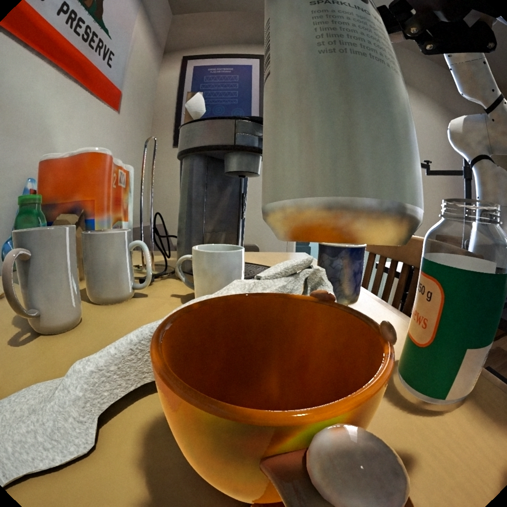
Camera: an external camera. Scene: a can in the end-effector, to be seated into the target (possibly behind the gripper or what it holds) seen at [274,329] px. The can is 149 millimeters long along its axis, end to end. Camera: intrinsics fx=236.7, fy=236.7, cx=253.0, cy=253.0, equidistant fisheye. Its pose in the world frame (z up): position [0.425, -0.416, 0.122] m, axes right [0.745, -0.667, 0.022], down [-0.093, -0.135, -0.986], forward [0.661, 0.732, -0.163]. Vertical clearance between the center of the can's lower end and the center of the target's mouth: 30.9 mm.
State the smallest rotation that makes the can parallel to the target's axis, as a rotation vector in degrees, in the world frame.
[4, -4, 0]

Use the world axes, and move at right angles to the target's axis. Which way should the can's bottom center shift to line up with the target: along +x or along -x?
-x

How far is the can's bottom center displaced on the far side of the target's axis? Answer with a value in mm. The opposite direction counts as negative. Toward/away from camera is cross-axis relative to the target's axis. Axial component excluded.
9.2

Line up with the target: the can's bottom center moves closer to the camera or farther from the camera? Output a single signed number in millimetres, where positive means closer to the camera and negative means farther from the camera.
9.2

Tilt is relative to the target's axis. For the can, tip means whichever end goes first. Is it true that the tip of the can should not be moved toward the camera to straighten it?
Yes

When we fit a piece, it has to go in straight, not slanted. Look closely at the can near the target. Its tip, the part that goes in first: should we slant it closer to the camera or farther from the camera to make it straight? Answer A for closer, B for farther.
B

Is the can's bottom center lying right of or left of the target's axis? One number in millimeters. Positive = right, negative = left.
21.5

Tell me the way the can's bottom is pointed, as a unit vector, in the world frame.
[-0.07, -0.07, -0.99]

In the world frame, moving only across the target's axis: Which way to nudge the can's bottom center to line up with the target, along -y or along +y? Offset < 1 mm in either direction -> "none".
+y

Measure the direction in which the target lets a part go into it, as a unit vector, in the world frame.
[0.00, 0.00, -1.00]

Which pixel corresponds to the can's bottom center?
(341, 243)

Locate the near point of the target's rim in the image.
(242, 407)

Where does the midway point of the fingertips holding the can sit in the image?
(307, 11)

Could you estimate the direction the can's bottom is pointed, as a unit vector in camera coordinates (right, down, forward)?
[-0.03, 1.00, 0.06]

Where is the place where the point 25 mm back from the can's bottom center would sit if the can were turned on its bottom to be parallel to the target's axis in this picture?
(344, 173)

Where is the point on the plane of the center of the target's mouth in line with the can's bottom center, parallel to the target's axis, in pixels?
(333, 323)
